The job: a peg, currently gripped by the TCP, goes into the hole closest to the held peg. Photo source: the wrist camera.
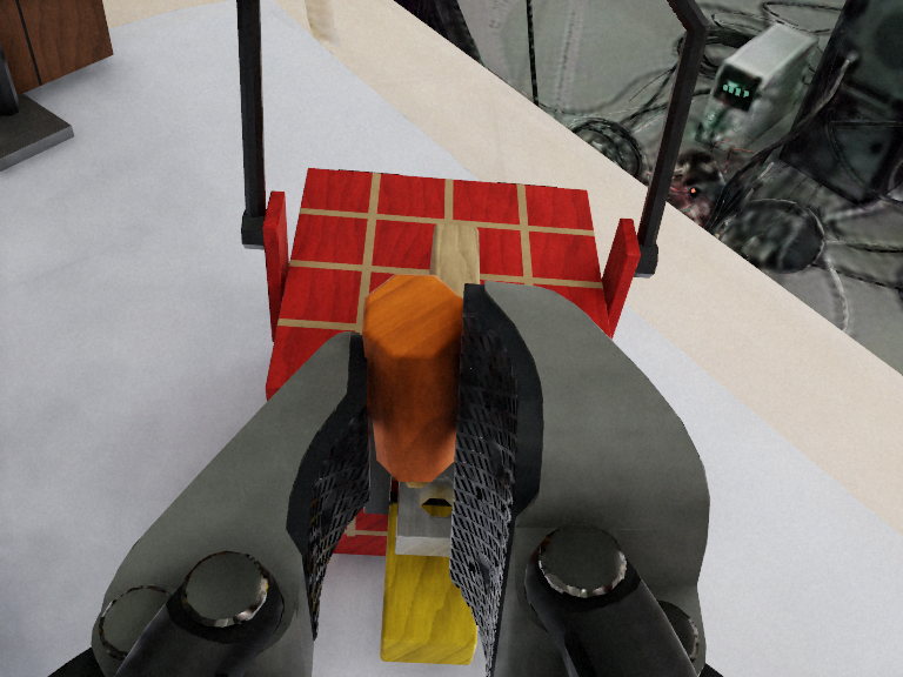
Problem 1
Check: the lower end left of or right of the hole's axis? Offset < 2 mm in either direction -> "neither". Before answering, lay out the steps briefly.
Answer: Lower end at [416, 480], hole at [439, 497]
Gap along the axis ≈ 9.0 mm
Pushed straight in, it lands at [413, 506]
Its miss has a component of 24.6 px left
Scale that way ≈ 5.14 px/mm
Offset = 24.6 / 5.14 = 4.8 mm
Answer: left

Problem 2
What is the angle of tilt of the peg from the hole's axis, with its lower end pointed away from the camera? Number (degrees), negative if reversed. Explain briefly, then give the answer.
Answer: Lower end at [416, 480]
50 mm back along its center line: [414, 346]
If it were straight, that would be at [438, 287]
The difference has a component of 55.8 px toward the camera
At about 5.1 px/mm, that's 55.8 / 5.1 = 10.9 mm
Its top leans asin(10.9 / 50) = 13° that way, so its lower end points away from the camera
Answer: 13

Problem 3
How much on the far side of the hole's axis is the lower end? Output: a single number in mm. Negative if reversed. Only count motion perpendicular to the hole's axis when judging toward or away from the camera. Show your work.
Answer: Lower end at [416, 480], hole at [439, 497]
Gap along the axis ≈ 9.0 mm
Pushed straight in, it lands at [413, 506]
Its miss has a component of 11.7 px toward the camera
Scale that way ≈ 4.42 px/mm
Offset = 11.7 / 4.42 = 2.6 mm
Answer: -2.6

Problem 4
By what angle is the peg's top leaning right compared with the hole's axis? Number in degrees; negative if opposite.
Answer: -2
